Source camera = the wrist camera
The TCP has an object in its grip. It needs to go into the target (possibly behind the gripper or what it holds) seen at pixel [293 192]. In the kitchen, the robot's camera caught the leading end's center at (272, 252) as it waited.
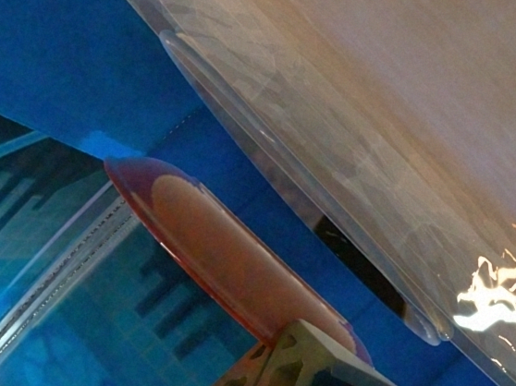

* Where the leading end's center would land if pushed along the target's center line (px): (311, 217)

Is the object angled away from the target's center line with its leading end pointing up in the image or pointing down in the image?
Up

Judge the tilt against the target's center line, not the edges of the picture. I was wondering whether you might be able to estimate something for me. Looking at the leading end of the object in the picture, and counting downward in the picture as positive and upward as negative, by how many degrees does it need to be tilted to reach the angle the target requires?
+4°
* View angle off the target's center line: 86°
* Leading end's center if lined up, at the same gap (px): (250, 231)
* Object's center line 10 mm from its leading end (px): (256, 269)
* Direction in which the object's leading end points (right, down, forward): [0.68, -0.72, 0.12]
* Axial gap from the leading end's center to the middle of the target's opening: 0.0214 m

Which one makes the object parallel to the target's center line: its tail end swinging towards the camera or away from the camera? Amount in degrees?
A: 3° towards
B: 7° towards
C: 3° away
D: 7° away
C

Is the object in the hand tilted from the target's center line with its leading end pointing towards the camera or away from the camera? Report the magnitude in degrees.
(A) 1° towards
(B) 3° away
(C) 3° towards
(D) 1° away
B

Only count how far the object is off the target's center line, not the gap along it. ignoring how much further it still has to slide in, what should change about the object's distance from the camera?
make it closer

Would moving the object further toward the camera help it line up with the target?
Yes
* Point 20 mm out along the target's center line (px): (253, 228)
